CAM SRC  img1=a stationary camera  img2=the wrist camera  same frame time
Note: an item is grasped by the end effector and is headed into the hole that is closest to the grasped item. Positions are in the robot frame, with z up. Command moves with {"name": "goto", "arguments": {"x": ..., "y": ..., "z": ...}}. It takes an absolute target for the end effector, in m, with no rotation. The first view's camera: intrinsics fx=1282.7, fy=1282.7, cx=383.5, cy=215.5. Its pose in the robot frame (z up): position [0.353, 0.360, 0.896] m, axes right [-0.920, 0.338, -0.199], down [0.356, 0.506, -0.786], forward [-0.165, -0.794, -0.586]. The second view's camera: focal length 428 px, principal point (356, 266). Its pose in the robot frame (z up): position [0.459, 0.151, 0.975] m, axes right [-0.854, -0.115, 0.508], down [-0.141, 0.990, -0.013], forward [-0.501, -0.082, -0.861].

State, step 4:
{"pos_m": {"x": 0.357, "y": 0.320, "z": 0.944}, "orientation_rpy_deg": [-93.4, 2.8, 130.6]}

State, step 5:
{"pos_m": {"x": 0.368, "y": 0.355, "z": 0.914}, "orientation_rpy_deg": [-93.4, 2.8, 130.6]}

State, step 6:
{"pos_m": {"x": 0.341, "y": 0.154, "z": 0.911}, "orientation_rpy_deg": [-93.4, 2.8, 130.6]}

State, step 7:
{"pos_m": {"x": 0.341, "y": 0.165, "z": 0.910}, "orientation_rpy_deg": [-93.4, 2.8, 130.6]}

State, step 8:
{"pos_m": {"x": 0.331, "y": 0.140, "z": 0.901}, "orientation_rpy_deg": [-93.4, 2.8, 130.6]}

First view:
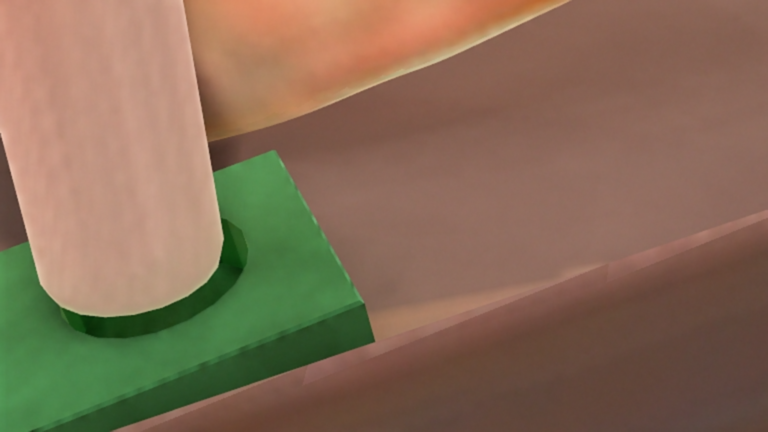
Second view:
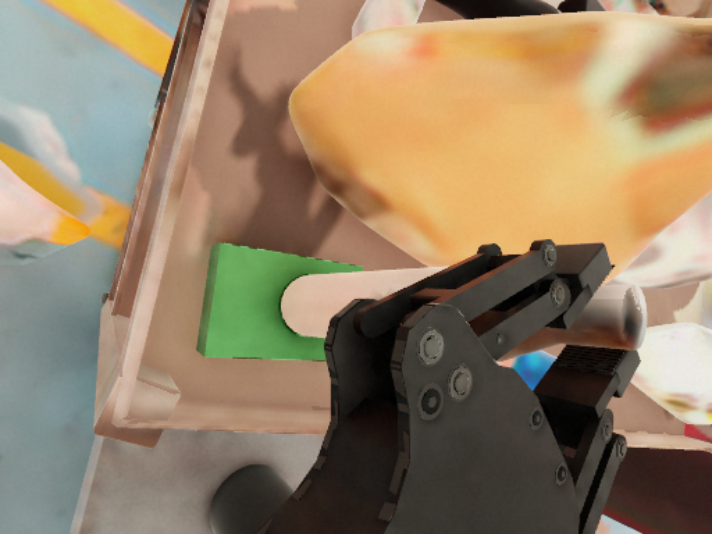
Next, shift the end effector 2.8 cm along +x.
{"name": "goto", "arguments": {"x": 0.359, "y": 0.140, "z": 0.901}}
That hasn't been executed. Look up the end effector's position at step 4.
{"x": 0.357, "y": 0.320, "z": 0.944}
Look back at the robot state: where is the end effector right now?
{"x": 0.331, "y": 0.140, "z": 0.901}
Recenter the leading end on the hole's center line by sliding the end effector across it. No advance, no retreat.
{"name": "goto", "arguments": {"x": 0.328, "y": 0.140, "z": 0.901}}
